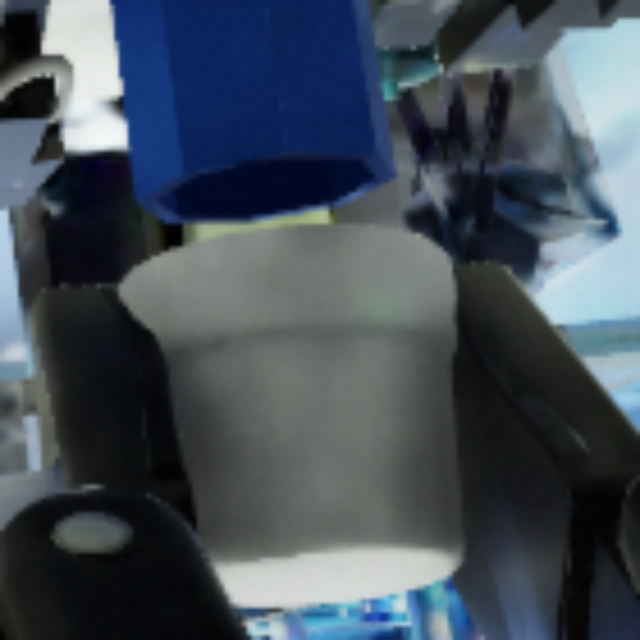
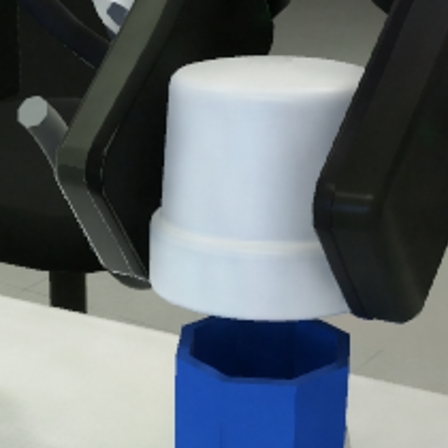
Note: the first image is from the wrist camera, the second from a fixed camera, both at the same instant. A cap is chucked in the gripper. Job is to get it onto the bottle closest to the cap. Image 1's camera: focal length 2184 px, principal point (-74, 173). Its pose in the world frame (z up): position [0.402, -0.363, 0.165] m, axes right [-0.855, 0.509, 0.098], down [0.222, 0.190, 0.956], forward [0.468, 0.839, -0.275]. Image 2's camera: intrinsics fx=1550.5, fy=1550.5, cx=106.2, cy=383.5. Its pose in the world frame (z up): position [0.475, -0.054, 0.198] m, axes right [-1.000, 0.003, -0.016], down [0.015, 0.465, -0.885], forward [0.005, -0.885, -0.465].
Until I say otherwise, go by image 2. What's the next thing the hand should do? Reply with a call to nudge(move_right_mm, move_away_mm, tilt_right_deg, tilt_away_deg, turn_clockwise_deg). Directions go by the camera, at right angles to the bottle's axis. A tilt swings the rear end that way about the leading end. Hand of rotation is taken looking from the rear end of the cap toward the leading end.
nudge(-0.1, -0.1, 0, -6, 0)

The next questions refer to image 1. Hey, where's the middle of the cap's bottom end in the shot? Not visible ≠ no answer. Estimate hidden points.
(281, 280)

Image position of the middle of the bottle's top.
(266, 189)

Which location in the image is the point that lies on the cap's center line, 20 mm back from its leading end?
(311, 540)

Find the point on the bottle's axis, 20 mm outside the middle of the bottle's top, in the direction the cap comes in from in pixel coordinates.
(304, 446)

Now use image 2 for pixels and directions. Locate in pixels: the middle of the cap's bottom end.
(267, 284)

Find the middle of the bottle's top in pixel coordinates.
(263, 344)

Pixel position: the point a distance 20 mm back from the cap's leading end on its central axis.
(272, 100)

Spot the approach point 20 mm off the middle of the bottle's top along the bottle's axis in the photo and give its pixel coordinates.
(269, 173)

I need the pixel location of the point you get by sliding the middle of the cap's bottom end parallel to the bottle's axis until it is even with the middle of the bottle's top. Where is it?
(264, 344)

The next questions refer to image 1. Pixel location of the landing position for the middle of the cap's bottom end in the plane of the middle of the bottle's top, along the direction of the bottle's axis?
(267, 188)

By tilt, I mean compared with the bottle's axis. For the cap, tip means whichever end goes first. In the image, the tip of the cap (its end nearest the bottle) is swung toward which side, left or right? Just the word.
right

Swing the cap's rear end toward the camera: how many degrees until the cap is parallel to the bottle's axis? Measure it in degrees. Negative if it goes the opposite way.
-6

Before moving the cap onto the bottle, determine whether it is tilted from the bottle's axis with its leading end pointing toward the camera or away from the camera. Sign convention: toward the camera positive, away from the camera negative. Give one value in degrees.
-6
